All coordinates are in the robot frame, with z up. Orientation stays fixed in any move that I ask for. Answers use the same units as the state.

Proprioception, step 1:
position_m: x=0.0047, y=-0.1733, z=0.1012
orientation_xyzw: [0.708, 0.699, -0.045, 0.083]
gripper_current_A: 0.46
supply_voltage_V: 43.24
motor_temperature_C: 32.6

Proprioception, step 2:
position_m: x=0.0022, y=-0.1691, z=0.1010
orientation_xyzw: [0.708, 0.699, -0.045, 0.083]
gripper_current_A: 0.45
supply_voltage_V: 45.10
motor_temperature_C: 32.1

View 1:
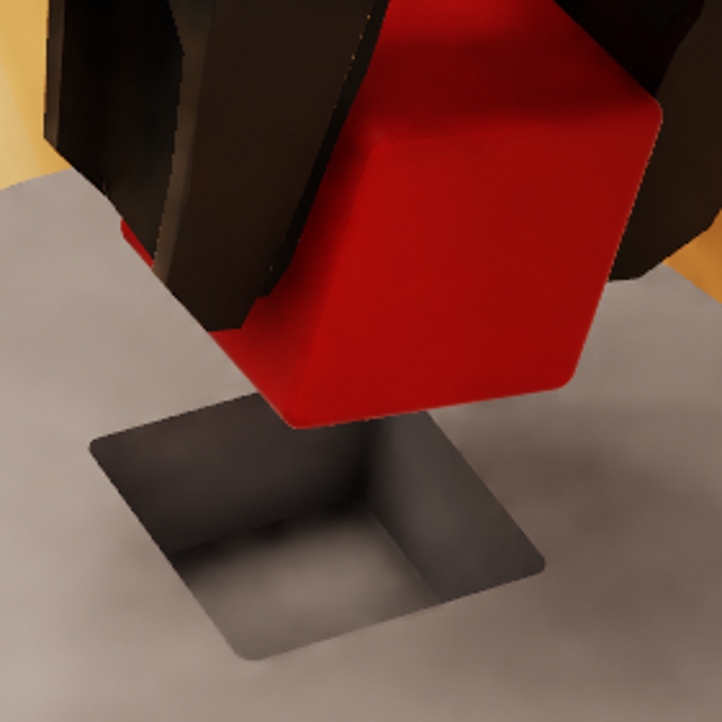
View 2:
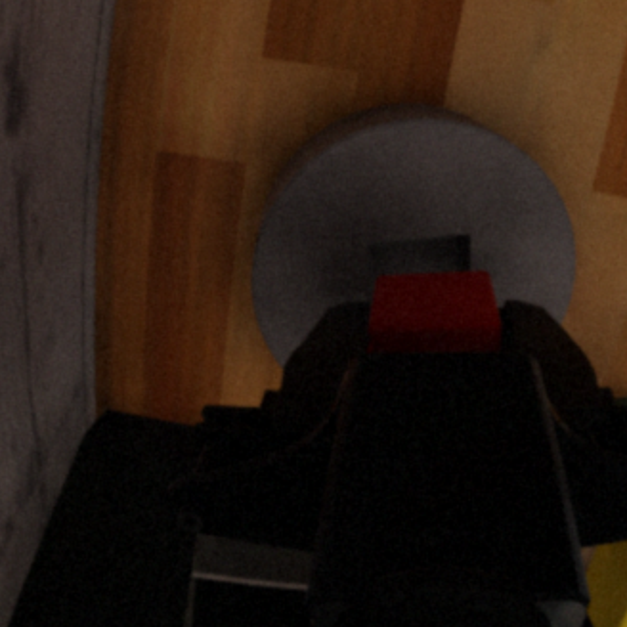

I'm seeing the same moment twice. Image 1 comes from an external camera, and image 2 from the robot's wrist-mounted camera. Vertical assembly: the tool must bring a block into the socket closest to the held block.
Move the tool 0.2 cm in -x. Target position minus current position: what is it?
x=-0.0020, y=0.0000, z=0.0000
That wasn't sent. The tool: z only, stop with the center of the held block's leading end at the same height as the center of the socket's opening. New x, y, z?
x=0.0022, y=-0.1691, z=0.0792
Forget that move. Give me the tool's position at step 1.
x=0.0047, y=-0.1733, z=0.1012
